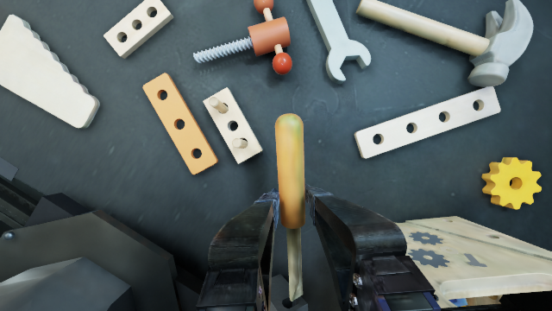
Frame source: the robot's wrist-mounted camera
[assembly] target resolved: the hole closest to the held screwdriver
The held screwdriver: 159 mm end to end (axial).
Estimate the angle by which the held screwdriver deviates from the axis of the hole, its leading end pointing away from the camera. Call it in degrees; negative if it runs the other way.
12.5

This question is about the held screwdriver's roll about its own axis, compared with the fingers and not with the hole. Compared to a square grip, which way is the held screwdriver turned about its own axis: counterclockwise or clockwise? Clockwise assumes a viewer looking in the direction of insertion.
Counterclockwise

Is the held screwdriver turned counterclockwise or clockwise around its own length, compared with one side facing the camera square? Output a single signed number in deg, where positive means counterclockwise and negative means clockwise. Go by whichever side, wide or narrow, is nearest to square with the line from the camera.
32.6

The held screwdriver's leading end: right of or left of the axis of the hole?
Right

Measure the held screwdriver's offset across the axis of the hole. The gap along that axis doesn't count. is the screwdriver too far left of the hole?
no

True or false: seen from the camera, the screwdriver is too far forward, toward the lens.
True

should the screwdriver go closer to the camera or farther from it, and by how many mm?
farther from the camera, 4.2 mm
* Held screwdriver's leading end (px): (296, 297)
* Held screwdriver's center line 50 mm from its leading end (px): (294, 249)
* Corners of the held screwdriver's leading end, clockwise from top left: (289, 299), (300, 291), (303, 295), (291, 302)
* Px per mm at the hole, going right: 1.1
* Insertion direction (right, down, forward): [0.04, 1.00, 0.03]
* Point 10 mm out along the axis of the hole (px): (289, 291)
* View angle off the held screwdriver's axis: 38.5°
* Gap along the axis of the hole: 7.9 mm
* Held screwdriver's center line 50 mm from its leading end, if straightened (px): (294, 241)
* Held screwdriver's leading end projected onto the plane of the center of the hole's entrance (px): (296, 305)
